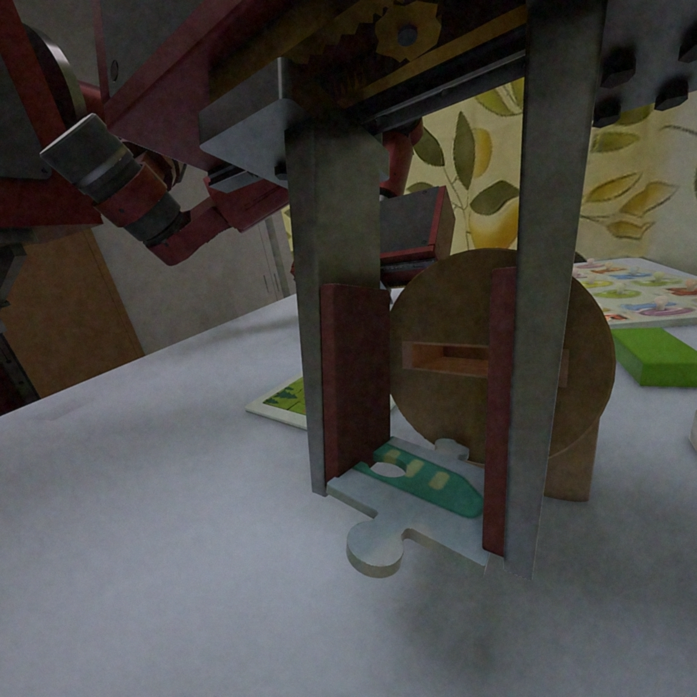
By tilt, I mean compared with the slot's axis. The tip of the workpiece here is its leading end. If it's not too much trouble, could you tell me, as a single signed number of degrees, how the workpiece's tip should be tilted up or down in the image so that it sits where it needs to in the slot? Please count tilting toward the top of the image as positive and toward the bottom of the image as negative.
+2°
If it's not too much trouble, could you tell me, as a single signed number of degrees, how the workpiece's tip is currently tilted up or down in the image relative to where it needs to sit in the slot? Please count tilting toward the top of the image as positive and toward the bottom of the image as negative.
-2°
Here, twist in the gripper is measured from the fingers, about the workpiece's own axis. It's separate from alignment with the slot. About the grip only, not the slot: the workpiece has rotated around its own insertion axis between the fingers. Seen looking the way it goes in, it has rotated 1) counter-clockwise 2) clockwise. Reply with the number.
2
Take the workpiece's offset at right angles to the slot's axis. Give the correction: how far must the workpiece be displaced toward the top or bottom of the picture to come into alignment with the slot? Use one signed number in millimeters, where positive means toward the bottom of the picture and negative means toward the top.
-23 mm
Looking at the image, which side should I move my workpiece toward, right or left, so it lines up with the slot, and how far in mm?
Right, 3 mm
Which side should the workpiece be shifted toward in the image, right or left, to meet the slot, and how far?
Right, 3 mm
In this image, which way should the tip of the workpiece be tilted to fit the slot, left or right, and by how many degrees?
Right, 5 degrees
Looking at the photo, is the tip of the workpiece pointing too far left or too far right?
It's pointing too far left.
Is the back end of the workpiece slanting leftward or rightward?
It slants rightward.
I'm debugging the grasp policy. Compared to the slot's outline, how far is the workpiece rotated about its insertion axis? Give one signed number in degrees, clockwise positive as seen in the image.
7°
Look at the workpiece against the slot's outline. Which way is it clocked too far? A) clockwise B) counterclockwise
A
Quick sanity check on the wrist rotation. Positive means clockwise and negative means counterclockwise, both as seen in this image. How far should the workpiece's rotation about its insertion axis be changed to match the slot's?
-7°
